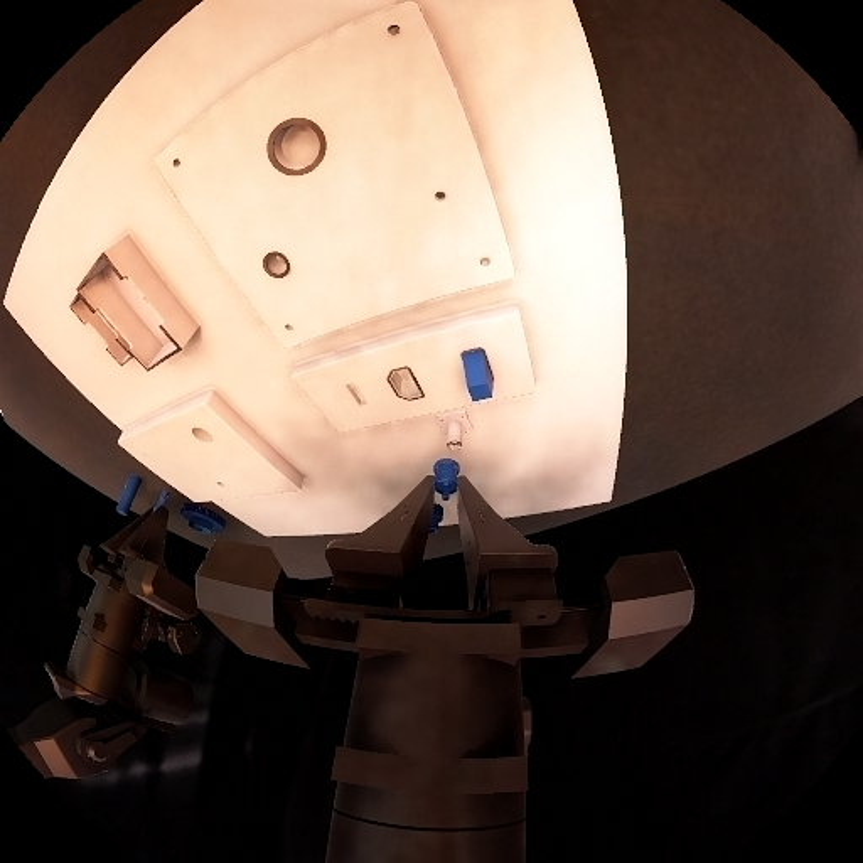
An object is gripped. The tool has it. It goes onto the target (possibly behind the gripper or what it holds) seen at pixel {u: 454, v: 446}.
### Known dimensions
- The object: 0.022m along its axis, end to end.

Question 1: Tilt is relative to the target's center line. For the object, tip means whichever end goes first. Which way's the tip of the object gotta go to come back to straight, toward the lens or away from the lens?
Toward
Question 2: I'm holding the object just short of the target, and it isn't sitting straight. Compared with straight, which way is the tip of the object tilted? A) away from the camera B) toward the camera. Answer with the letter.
A
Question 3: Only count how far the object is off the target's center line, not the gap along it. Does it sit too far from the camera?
Yes.
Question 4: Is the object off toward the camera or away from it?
away
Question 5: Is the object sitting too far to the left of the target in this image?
Yes
